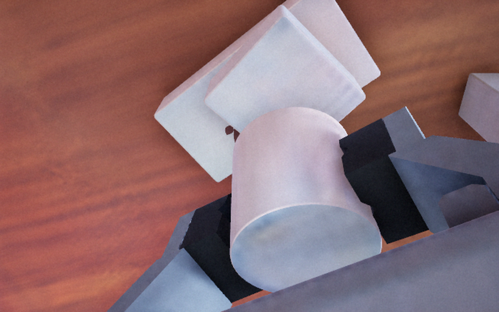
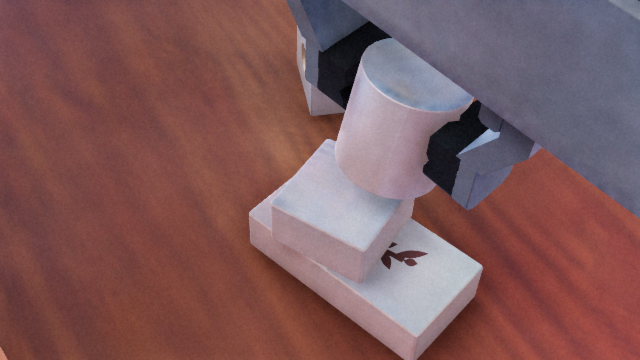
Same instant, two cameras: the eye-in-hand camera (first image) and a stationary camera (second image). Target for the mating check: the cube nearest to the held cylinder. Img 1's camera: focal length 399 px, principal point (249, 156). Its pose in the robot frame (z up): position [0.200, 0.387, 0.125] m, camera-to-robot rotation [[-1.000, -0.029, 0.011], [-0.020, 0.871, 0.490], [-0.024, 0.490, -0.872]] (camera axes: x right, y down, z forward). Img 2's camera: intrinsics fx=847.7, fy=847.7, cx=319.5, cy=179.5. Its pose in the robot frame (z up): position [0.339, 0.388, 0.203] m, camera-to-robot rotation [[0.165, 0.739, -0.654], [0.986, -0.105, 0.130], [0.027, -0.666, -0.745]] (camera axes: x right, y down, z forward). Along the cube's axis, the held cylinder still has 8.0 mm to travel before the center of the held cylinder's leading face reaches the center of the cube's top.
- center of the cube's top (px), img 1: (284, 100)
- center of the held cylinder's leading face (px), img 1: (291, 155)
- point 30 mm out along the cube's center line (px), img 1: (292, 159)
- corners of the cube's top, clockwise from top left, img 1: (284, 12), (368, 97), (284, 171), (200, 102)
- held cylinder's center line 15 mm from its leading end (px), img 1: (297, 199)
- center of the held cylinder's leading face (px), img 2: (387, 160)
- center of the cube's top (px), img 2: (345, 190)
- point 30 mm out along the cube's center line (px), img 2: (351, 109)
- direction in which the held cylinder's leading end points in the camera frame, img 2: [-0.21, 0.70, 0.68]
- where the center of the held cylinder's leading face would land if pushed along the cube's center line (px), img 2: (384, 180)
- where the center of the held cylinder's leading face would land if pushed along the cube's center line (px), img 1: (289, 140)

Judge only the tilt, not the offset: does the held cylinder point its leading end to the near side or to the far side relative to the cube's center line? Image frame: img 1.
near side

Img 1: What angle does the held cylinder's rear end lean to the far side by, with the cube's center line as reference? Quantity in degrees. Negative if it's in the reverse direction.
11

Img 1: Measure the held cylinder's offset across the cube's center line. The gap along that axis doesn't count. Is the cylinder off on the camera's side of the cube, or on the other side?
the other side

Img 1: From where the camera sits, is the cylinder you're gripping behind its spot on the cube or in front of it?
Behind

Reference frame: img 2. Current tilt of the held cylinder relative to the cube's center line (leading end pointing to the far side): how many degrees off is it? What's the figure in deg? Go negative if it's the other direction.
-5

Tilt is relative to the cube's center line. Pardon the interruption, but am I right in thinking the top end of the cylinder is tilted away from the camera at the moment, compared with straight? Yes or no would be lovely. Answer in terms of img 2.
Yes
